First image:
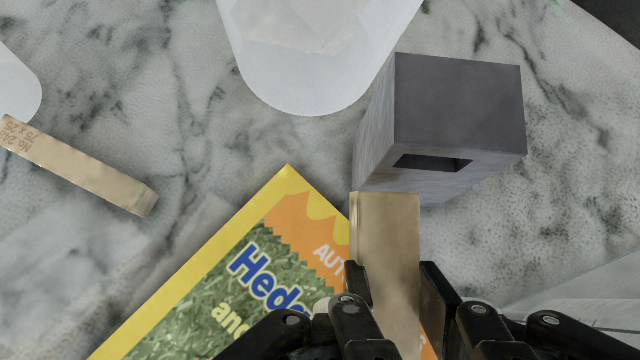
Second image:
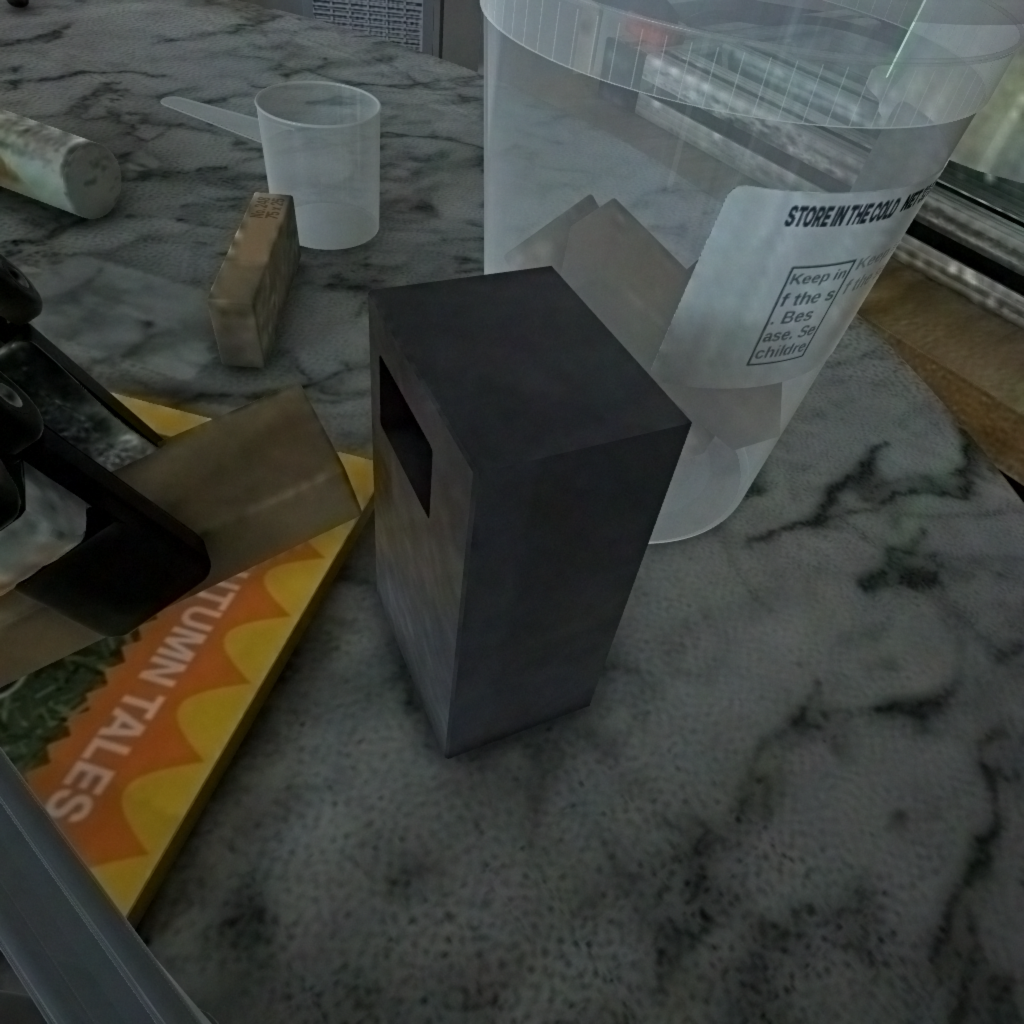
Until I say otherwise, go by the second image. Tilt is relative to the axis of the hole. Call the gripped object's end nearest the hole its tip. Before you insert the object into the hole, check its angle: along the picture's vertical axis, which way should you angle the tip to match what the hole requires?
Down

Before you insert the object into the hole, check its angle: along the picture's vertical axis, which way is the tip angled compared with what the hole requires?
Up

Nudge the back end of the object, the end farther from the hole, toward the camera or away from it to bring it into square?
Toward the camera

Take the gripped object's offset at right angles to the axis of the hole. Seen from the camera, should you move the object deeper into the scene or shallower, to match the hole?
Shallower
